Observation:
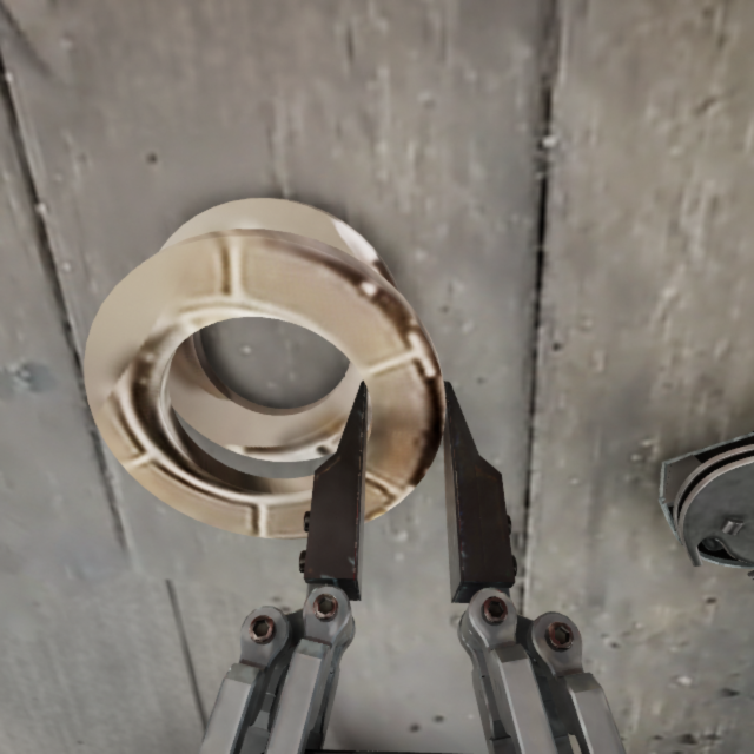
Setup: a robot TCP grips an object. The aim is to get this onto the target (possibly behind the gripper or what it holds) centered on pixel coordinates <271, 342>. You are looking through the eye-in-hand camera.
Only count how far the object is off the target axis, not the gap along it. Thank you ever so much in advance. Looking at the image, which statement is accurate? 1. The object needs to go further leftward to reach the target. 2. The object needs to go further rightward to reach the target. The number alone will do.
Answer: 1
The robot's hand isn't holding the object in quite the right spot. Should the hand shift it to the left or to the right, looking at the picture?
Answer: It should shift it to the left.
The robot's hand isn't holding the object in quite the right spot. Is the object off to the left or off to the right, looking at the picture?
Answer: It's off to the right.
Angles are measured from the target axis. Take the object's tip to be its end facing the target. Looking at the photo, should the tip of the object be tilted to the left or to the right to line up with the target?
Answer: To the right.
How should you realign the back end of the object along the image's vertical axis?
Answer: Tilt it up
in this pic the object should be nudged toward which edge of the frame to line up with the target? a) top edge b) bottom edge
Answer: a
